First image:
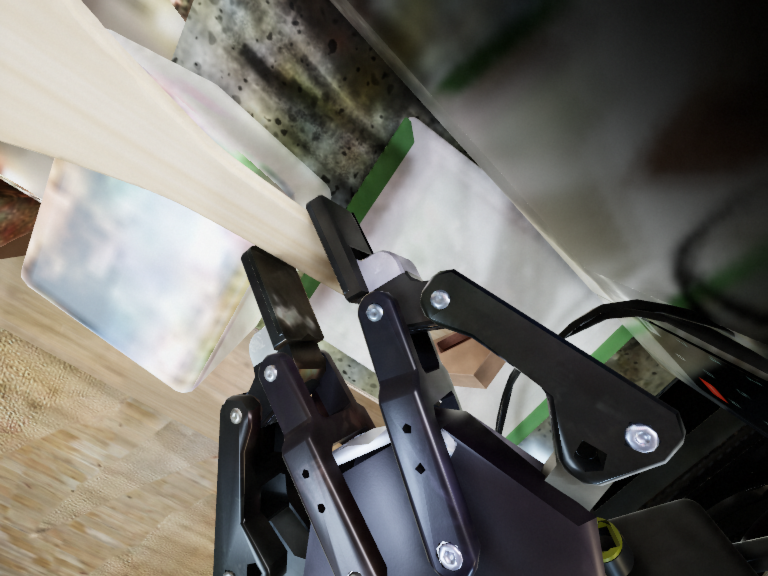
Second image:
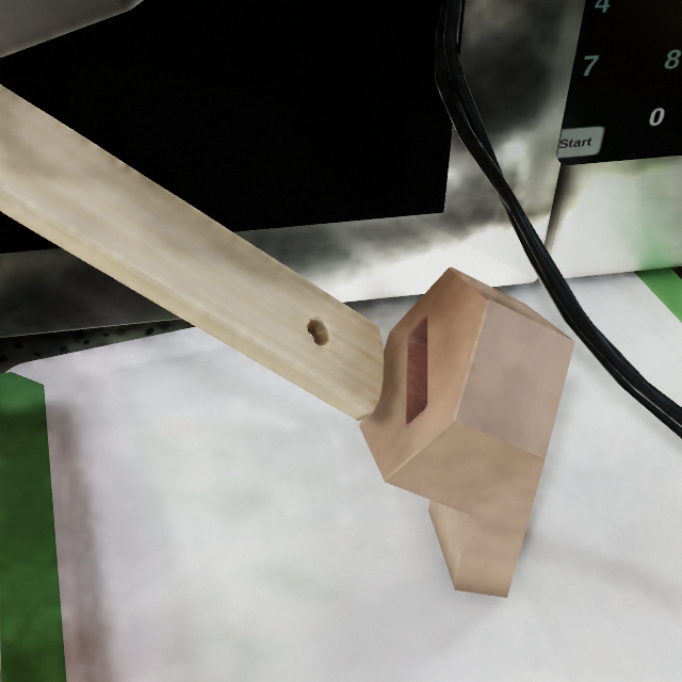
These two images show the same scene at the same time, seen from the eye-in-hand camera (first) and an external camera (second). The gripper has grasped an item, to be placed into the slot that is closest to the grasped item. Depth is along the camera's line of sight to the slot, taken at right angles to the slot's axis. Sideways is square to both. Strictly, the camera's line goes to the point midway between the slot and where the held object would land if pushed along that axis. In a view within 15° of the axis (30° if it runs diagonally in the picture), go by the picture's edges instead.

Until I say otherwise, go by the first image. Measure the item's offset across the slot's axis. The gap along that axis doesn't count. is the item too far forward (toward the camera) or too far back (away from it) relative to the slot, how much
too far back, 5 mm

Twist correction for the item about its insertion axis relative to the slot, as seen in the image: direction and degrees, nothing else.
counterclockwise 4.7°

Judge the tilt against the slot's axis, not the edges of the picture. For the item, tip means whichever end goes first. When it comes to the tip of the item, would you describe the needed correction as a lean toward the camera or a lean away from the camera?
Toward

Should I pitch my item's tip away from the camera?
No.

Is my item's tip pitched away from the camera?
Yes.

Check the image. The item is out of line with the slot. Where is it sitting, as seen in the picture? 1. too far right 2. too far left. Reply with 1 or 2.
2
